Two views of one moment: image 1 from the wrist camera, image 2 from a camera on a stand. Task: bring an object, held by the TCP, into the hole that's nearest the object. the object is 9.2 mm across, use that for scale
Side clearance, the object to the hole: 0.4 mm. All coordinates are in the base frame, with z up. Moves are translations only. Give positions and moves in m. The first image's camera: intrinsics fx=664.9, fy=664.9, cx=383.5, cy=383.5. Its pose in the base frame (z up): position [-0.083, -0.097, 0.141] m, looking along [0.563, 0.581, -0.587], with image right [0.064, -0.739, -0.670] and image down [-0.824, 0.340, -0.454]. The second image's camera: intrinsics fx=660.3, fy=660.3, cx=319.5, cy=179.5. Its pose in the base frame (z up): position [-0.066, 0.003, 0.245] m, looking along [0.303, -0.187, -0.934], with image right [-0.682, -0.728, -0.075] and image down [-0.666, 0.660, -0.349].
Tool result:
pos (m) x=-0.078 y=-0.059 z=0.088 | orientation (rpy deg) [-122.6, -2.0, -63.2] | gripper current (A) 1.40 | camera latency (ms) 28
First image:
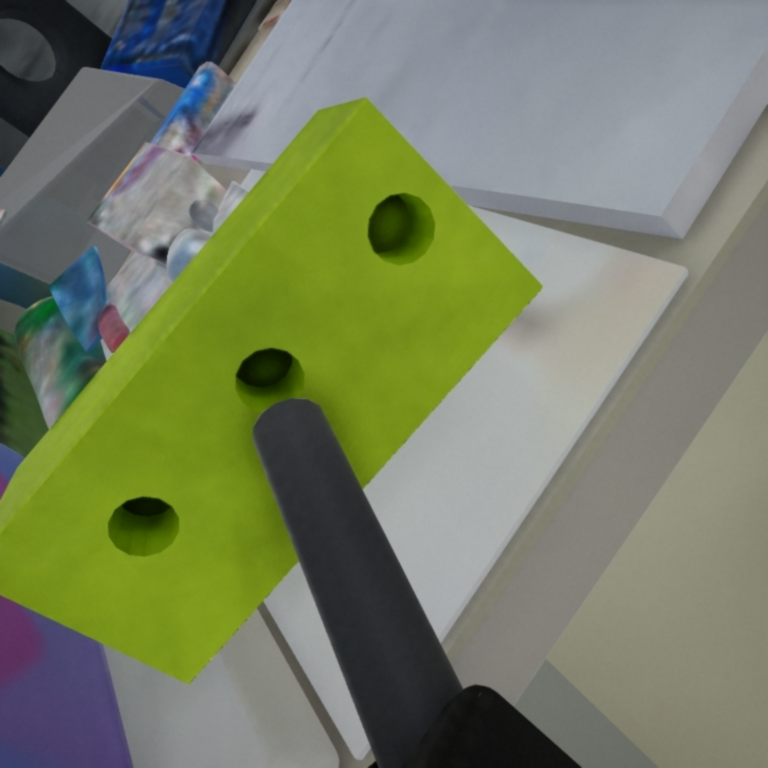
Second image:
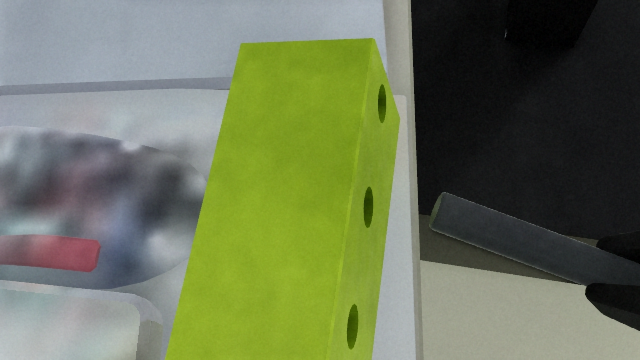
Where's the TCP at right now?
x=-0.078 y=-0.059 z=0.088
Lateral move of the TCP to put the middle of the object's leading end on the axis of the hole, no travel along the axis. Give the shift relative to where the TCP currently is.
x=0.000 y=0.000 z=0.000
